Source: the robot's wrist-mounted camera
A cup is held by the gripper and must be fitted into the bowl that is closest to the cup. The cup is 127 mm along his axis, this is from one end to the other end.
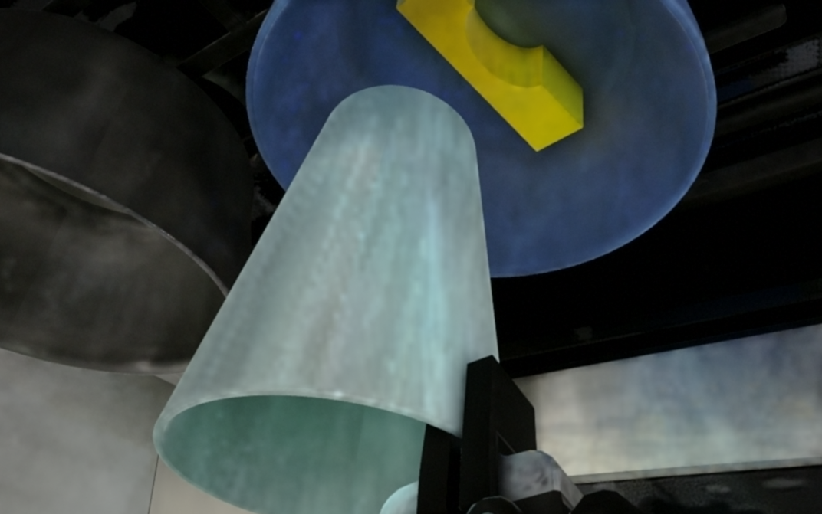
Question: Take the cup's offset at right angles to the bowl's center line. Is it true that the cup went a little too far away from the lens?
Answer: No
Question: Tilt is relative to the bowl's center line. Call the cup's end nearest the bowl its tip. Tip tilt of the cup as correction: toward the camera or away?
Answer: As correction, the tip should be tilted 6° toward the camera.
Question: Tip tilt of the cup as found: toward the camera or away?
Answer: As found, the tip is tilted 6° away from the camera.
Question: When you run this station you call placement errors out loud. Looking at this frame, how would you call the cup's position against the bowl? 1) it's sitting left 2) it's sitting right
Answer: 1
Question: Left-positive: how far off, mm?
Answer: 27.1 mm
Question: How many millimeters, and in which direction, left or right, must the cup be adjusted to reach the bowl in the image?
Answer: 27.1 mm, right
